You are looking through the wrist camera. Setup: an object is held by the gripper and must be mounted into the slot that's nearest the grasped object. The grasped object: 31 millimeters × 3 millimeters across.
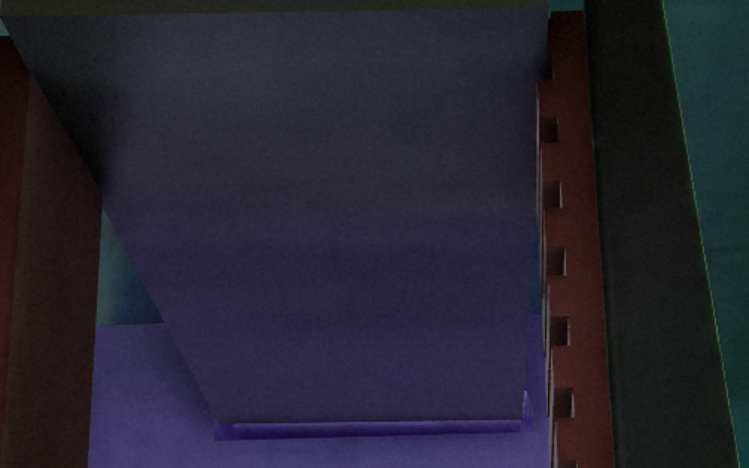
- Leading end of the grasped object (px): (370,408)
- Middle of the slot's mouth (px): (374,412)
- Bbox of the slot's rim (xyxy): [214, 384, 533, 440]
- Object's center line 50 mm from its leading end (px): (333,244)
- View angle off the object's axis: 15°
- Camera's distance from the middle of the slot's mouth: 19.5 cm
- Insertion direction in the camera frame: [-0.01, 0.38, 0.92]
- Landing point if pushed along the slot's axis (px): (372,414)
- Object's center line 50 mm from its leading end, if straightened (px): (347,268)
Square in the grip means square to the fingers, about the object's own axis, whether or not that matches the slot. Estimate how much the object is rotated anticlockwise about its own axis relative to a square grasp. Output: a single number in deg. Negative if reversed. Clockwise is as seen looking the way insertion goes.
-1
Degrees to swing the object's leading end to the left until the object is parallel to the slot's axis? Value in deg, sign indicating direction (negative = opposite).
1
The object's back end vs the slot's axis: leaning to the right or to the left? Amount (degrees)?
Left, 1°
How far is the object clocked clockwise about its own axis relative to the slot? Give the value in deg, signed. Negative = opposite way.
1
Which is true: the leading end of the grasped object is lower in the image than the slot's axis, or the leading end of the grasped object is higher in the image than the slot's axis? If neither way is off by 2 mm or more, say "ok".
ok
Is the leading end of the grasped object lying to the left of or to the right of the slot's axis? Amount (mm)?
Left, 0.2 mm
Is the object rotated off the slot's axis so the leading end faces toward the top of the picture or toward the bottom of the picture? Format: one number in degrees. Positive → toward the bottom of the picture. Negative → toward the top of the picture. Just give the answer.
2
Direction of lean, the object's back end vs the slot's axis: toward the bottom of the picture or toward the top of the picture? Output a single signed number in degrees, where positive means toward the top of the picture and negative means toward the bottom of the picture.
2
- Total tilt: 3°
